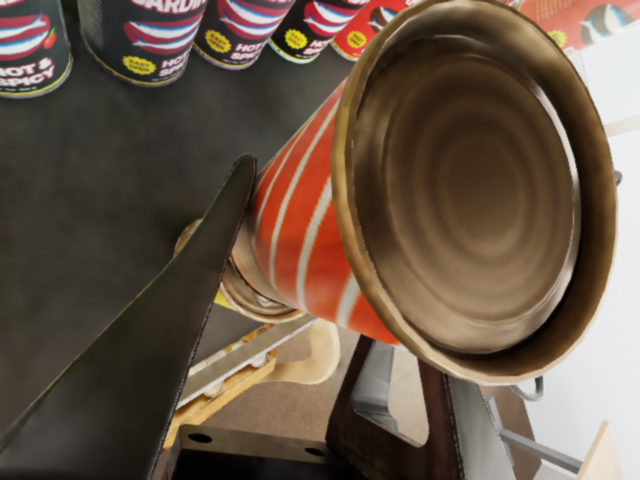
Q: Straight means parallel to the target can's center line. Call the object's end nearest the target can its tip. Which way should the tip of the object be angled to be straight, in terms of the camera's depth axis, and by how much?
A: Toward the camera, 8.6°
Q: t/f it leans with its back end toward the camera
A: true
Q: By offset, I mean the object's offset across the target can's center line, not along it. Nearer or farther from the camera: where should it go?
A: nearer
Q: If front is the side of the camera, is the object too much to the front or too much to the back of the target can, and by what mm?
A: Too much to the back, 4.0 mm.
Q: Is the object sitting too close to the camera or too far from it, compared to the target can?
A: Too far
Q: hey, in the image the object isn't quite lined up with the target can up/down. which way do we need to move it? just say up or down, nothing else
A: down
